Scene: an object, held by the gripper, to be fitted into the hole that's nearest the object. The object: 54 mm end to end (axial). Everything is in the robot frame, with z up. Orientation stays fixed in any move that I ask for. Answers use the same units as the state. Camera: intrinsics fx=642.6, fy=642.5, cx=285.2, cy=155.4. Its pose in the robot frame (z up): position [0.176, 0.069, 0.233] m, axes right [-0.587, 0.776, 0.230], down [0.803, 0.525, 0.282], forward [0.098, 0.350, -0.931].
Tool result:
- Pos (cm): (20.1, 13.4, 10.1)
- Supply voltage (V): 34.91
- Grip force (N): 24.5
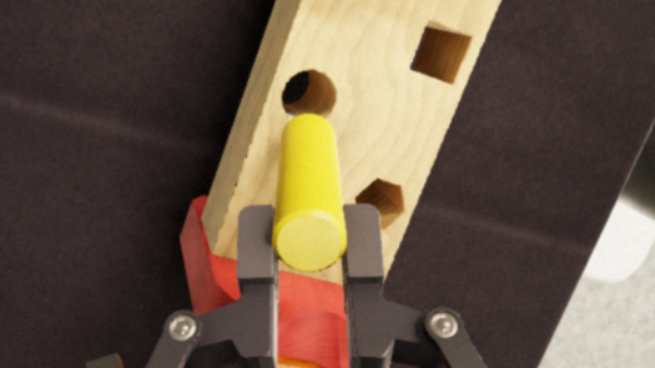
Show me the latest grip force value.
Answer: 24.5 N
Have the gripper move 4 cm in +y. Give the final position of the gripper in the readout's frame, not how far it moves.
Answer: (20.1, 17.4, 10.1)
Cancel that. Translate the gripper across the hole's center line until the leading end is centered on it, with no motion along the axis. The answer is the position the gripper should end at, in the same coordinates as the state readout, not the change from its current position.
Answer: (19.2, 12.9, 10.1)
